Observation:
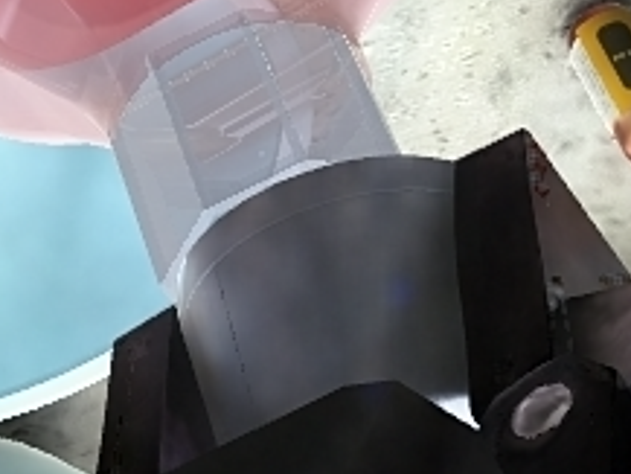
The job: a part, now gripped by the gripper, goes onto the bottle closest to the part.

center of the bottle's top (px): [298, 255]
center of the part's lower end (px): [346, 260]
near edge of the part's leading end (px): [309, 167]
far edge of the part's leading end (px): [380, 344]
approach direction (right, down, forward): [-0.31, -0.64, 0.70]
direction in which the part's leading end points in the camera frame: [-0.22, -0.71, 0.67]
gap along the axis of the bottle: 4.7 mm
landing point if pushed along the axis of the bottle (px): [330, 222]
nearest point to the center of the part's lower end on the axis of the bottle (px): [313, 293]

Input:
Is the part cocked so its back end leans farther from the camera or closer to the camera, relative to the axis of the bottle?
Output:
farther

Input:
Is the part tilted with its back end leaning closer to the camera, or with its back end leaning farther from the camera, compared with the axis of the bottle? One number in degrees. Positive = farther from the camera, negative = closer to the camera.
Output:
+3

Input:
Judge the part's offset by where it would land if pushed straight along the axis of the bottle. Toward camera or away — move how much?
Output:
2.9 mm away from the camera.

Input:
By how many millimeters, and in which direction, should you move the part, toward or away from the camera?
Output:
2.9 mm away from the camera

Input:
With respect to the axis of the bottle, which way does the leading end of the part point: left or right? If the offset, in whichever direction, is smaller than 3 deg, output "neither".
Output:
right
